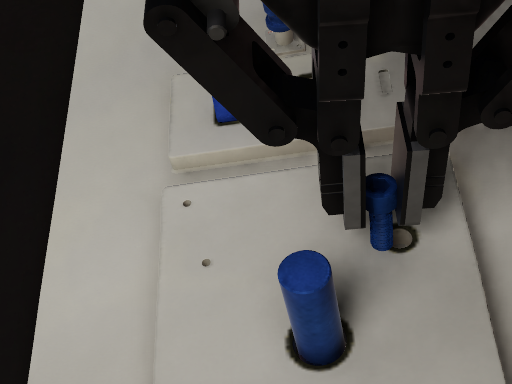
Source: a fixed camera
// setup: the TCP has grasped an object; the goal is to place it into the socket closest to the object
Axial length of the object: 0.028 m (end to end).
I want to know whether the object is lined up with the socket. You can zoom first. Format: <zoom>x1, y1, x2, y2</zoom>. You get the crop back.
<zoom>340, 200, 440, 300</zoom>
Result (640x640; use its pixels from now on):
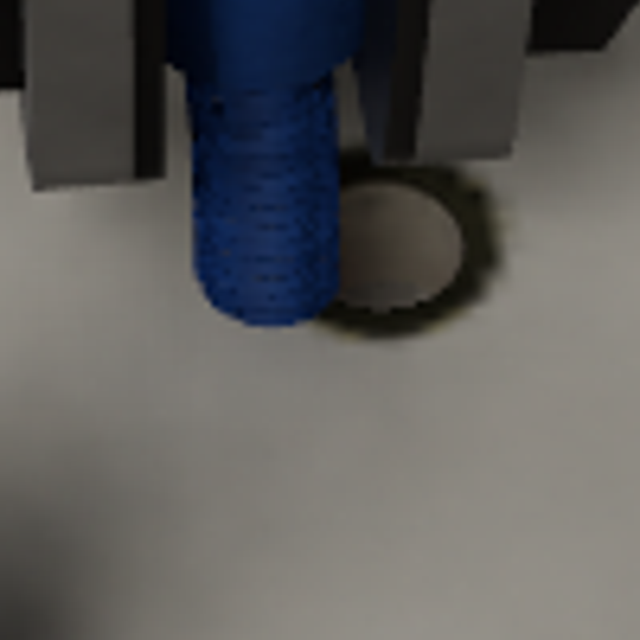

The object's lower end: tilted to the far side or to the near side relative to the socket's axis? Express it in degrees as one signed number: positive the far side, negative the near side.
-6.9

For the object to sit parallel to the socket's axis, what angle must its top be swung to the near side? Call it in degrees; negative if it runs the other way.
6.9

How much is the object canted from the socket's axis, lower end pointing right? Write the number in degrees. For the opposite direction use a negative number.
-1.4

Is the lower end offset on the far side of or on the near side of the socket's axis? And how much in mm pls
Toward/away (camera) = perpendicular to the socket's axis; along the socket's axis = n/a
2.4 mm to the near side

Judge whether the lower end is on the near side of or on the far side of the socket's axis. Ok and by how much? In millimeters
2.4 mm to the near side

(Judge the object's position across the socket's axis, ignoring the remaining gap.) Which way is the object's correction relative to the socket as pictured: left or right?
Right

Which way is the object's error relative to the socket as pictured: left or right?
Left
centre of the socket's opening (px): (380,239)
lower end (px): (267,276)
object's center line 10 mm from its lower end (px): (260,148)
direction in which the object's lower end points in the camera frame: [0.14, 0.73, 0.67]

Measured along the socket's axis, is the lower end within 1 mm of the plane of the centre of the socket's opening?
yes
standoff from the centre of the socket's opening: 0.7 mm
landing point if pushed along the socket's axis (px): (268,284)
